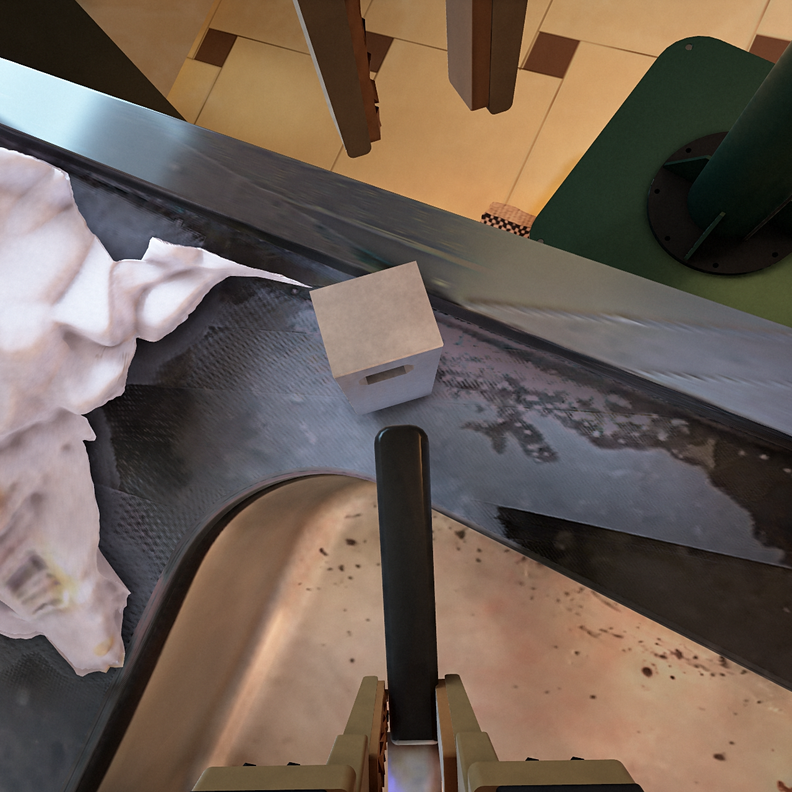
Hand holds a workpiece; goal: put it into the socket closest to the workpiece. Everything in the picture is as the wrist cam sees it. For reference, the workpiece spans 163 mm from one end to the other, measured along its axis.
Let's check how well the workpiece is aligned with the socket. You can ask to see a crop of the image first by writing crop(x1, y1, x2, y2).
crop(220, 300, 550, 630)
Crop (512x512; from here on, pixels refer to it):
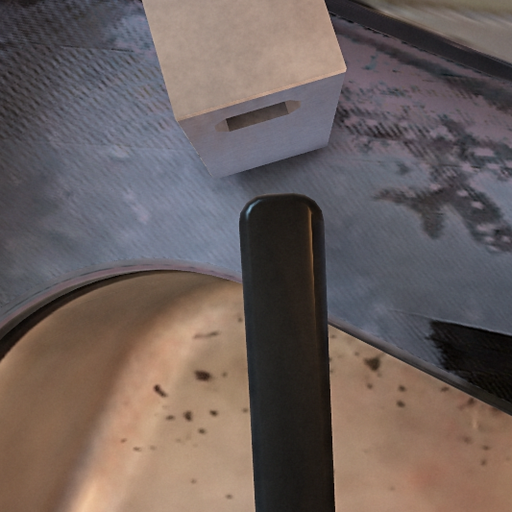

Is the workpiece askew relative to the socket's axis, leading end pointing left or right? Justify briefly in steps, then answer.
Leading end at [279, 195]
50 mm back along its center line: [290, 447]
If it were straight, that would be at [351, 433]
The difference has a component of 61.2 px left
At about 5.08 px/mm, that's 61.2 / 5.08 = 12.0 mm
Its rear end leans asin(12.0 / 50) = 14° that way, so its leading end points right
=> right

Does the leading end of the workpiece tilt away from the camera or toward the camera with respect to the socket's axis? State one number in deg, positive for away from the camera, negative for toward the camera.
4

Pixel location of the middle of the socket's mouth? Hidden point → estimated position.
[258, 116]

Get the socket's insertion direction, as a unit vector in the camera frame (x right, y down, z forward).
[-0.29, -0.94, 0.19]

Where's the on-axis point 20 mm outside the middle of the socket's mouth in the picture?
[284, 204]

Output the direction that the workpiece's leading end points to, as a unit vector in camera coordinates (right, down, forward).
[-0.04, -0.97, 0.26]

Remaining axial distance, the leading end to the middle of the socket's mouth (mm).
17.7 mm

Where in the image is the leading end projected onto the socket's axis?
[281, 194]

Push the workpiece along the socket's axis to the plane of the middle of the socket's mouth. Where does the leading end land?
[256, 117]
